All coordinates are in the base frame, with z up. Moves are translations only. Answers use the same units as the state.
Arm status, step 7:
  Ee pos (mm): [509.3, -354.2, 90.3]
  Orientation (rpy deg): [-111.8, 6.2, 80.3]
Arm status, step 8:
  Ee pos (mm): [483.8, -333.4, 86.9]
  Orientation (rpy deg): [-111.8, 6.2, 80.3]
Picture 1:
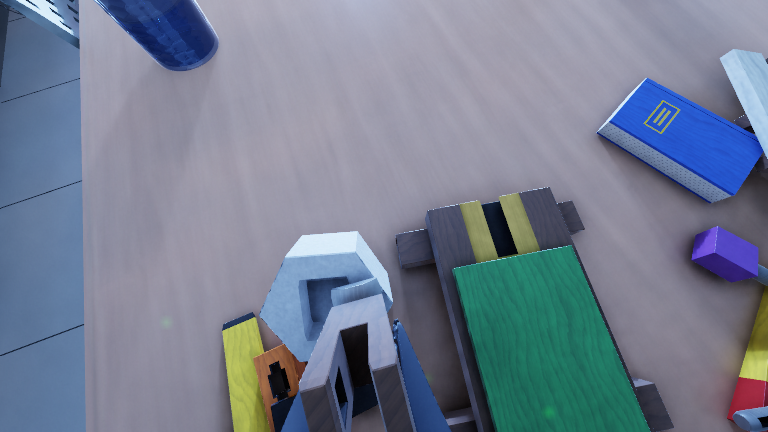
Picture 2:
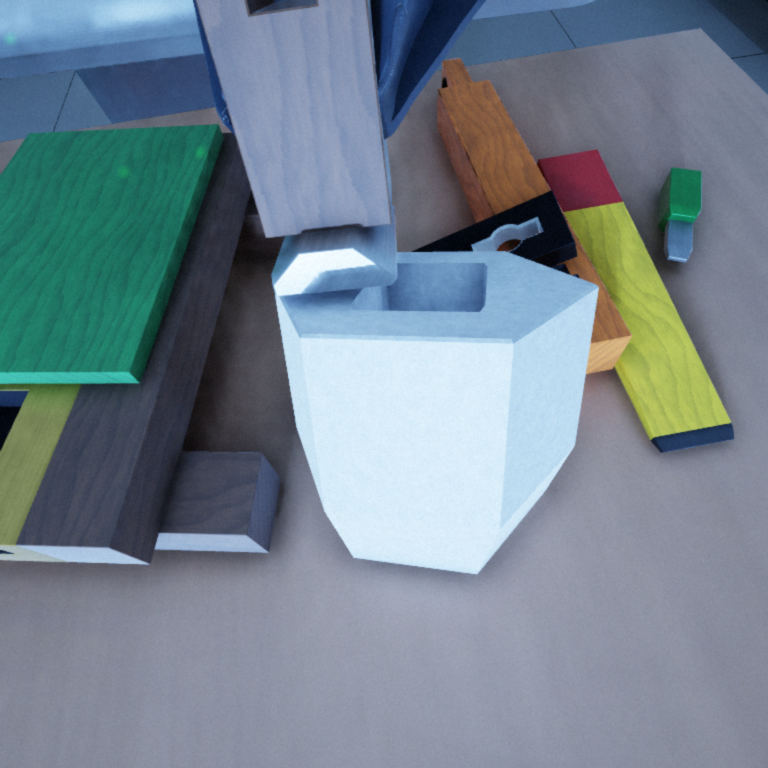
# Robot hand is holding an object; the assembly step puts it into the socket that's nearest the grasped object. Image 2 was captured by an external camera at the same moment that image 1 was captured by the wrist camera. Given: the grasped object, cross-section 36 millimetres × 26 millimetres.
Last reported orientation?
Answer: [-111.8, 6.2, 80.3]
